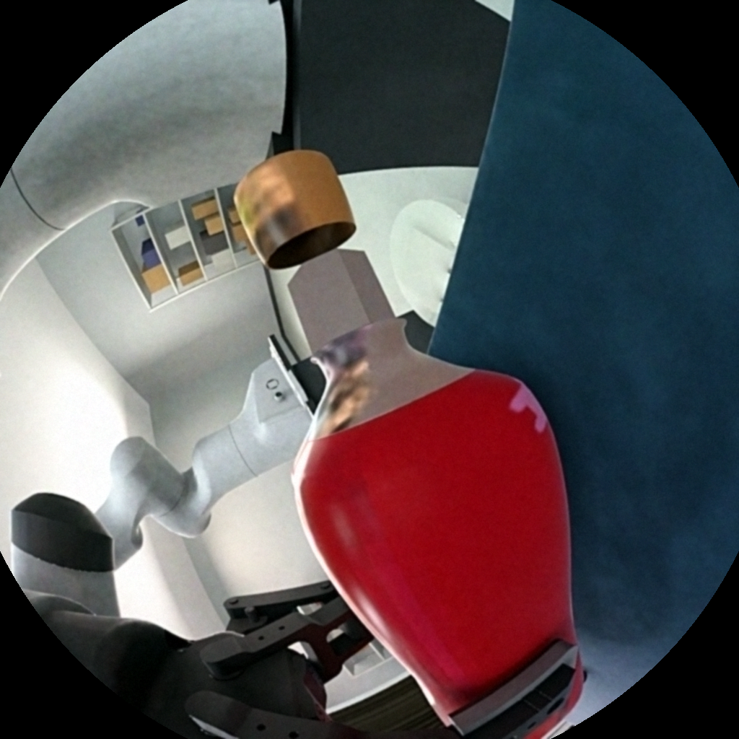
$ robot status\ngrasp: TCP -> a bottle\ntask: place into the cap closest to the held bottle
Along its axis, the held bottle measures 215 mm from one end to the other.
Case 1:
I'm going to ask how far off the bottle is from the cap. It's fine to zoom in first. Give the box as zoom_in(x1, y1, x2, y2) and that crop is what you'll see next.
zoom_in(180, 190, 610, 620)
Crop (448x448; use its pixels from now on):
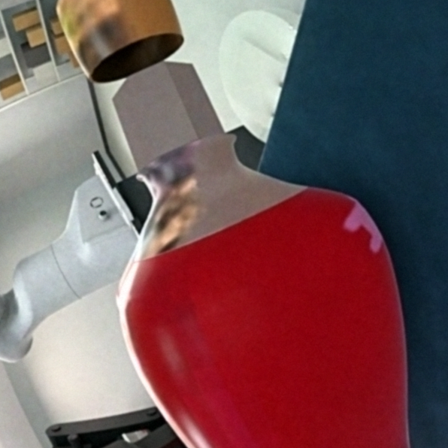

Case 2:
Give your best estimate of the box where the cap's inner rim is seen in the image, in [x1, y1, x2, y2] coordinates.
[91, 34, 181, 82]

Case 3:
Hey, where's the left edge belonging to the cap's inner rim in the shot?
(92,80)

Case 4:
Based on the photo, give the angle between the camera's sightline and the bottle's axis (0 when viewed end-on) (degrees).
63

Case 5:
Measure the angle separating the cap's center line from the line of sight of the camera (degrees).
72

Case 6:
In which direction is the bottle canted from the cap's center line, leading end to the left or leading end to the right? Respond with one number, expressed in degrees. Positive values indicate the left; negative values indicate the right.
-1

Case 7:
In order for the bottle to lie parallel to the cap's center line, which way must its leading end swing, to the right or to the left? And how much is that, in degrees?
1° left

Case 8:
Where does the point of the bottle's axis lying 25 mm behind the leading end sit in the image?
(189,169)

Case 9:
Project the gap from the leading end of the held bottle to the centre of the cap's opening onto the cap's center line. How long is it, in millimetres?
9 mm

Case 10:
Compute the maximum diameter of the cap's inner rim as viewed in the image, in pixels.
98

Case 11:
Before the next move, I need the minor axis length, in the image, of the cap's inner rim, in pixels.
29

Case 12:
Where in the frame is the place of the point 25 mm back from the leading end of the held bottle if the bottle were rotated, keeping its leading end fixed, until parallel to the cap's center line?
(191,169)

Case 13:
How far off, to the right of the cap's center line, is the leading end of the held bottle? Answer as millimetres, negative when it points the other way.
+2

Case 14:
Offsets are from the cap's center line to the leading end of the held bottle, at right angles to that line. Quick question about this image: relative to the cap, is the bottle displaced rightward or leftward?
It's displaced rightward.

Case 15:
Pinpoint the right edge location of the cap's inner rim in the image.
(181,41)

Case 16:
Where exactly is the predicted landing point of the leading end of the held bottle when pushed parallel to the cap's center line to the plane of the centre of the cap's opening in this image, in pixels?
(143,60)

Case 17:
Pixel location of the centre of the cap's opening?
(136,59)

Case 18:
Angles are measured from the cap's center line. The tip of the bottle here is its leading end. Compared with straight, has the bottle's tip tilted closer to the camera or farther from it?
Farther from the camera.

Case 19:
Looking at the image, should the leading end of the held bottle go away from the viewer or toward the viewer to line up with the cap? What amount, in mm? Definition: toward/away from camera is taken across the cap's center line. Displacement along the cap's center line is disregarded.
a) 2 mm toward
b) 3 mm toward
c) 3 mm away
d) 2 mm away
b

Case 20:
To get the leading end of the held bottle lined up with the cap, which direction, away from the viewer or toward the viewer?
toward

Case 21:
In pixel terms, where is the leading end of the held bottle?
(155,87)
